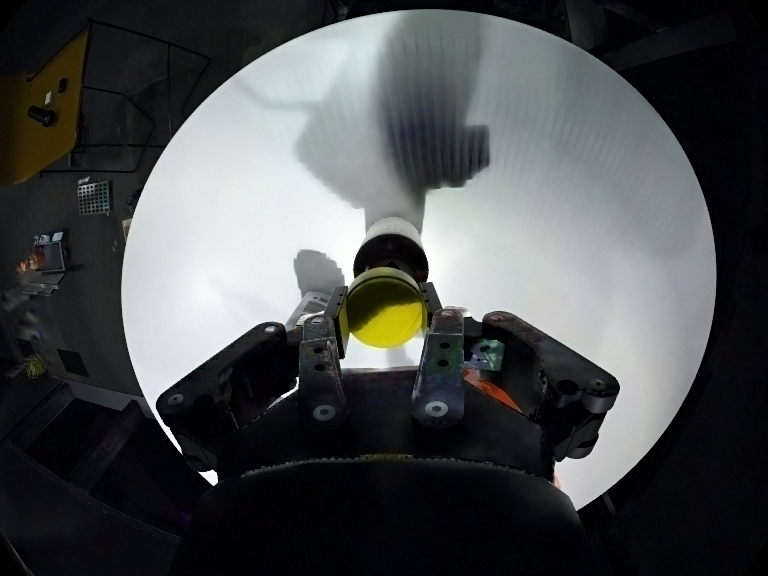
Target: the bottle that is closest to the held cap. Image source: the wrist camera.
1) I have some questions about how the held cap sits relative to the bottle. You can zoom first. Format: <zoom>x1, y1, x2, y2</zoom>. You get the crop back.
<zoom>320, 240, 440, 360</zoom>
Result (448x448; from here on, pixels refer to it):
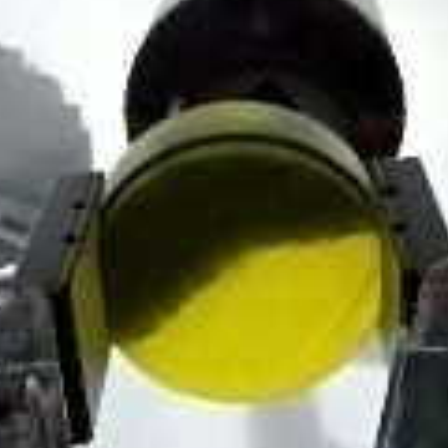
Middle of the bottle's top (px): (261, 167)
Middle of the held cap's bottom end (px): (238, 231)
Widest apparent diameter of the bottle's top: 204 px
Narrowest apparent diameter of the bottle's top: 190 px
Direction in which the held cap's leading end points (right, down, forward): [-0.02, -0.46, 0.89]
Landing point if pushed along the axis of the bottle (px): (243, 181)
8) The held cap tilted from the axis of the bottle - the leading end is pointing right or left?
Left
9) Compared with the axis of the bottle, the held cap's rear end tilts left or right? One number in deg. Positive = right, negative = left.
4
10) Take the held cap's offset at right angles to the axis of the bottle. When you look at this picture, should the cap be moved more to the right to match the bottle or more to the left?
right
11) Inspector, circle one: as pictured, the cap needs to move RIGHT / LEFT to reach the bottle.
Right
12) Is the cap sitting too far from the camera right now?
Yes
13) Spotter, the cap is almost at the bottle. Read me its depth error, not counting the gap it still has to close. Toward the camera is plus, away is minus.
-2.5 mm
